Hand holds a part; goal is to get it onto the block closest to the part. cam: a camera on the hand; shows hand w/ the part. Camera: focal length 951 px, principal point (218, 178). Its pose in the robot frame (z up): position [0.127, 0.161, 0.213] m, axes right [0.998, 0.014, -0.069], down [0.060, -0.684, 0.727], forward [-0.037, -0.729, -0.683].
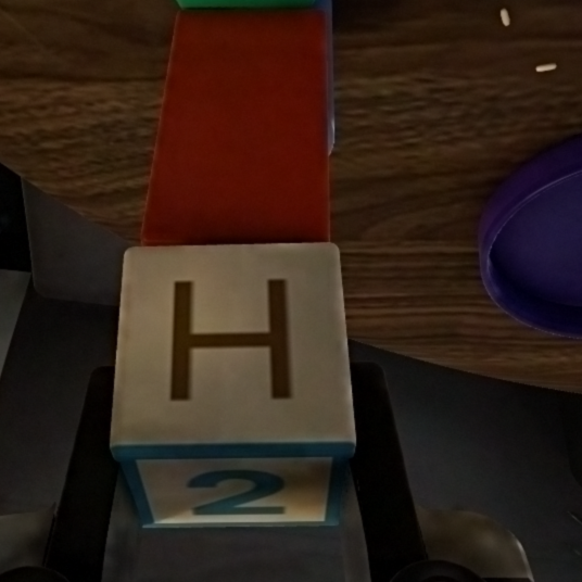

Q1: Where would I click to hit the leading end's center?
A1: (234, 296)
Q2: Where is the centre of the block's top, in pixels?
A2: (237, 297)
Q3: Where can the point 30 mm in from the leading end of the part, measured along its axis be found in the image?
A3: (235, 489)
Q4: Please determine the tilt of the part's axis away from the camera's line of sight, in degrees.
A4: 59.4 degrees
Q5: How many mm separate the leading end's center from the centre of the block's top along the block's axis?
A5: 6.2 mm
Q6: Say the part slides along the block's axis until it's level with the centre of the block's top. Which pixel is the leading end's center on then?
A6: (236, 264)
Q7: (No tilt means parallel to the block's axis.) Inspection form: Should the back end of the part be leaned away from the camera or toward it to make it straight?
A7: The back end should be leaned 5.5° toward the camera.
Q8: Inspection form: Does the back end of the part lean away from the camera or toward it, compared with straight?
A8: The back end leans 5.5° away from the camera.
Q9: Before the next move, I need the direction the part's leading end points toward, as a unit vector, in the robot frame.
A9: [-0.07, 0.10, -0.99]
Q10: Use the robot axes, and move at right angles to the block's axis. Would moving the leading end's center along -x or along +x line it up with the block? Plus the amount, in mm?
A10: +x, 0.4 mm
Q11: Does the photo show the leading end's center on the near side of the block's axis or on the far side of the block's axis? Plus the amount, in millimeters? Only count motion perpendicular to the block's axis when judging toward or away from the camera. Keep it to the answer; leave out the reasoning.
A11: near side, 8.7 mm
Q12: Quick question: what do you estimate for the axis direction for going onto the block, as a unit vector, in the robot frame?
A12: [0.00, 0.00, -1.00]
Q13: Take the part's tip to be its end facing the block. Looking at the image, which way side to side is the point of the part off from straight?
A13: Left
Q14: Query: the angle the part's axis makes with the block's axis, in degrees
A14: 6.8 degrees
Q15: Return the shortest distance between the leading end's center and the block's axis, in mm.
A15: 8.8 mm
